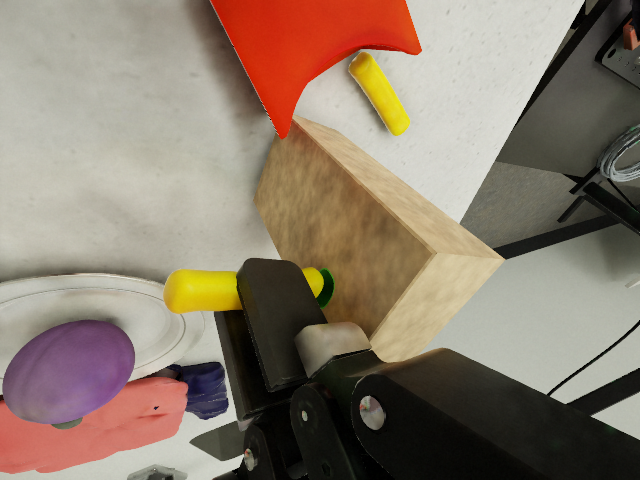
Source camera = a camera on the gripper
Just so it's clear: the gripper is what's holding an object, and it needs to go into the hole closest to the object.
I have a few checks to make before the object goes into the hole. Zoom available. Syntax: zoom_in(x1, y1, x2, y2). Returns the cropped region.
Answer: zoom_in(210, 180, 390, 360)
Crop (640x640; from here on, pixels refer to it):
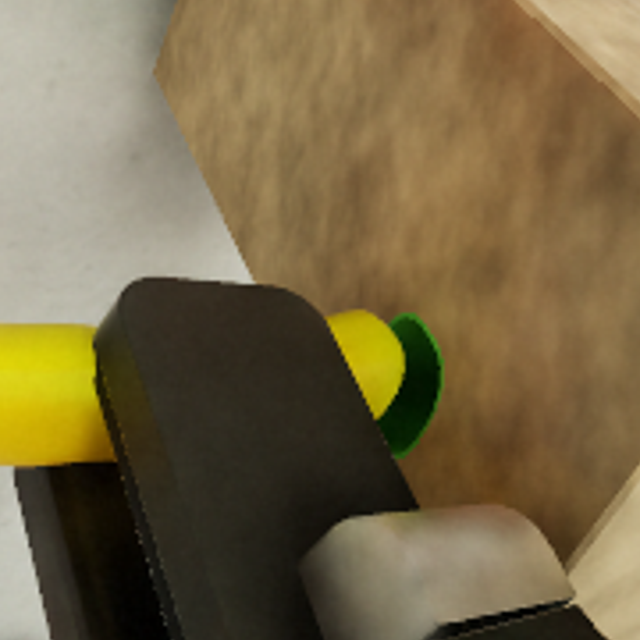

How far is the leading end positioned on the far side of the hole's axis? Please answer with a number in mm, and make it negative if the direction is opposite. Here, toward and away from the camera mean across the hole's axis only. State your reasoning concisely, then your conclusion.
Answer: Leading end at (374, 370), hole at (399, 386)
Gap along the axis ≈ 0.9 mm
Pushed straight in, it lands at (381, 370)
Its miss has a component of 18.1 px farther from the camera
Scale that way ≈ 5.11 px/mm
Offset = 18.1 / 5.11 = 3.5 mm
Final answer: 3.5

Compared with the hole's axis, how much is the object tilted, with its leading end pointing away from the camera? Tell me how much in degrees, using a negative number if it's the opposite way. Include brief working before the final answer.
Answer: If it were straight, the object would be seen about 57° from end-on
It's seen about 46° from end-on
Its rear end leans 57 - 46 = 11° closer to the camera, so its leading end points farther from the camera
Final answer: 11
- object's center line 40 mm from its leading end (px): (33, 391)
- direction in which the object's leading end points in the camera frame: [0.70, 0.07, 0.71]
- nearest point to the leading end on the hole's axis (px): (392, 386)
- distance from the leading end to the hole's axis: 3.9 mm
